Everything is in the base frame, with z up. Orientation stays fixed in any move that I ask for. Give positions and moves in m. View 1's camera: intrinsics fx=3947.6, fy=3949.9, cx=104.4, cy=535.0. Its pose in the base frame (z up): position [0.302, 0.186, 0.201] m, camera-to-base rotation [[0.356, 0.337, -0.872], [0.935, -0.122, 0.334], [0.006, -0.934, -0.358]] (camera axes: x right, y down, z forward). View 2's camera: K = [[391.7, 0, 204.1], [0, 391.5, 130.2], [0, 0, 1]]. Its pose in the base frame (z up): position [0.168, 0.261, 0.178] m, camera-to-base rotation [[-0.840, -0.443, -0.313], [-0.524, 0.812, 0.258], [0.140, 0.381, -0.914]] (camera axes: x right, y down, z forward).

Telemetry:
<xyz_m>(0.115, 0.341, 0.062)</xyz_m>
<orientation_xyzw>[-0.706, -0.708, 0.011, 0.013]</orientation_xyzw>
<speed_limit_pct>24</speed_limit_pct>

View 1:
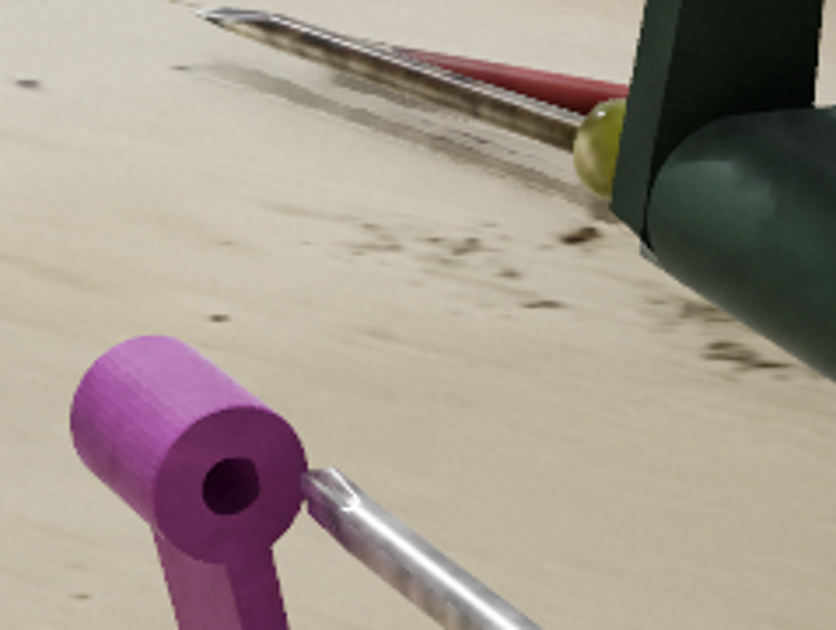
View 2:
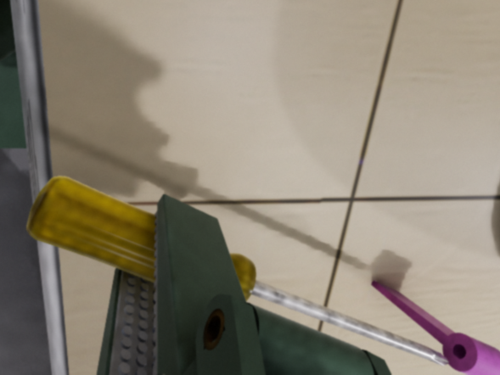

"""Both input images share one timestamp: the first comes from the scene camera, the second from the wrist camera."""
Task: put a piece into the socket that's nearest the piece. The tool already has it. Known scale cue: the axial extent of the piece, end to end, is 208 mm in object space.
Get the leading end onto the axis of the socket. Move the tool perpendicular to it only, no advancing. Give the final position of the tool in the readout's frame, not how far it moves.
(0.115, 0.333, 0.062)
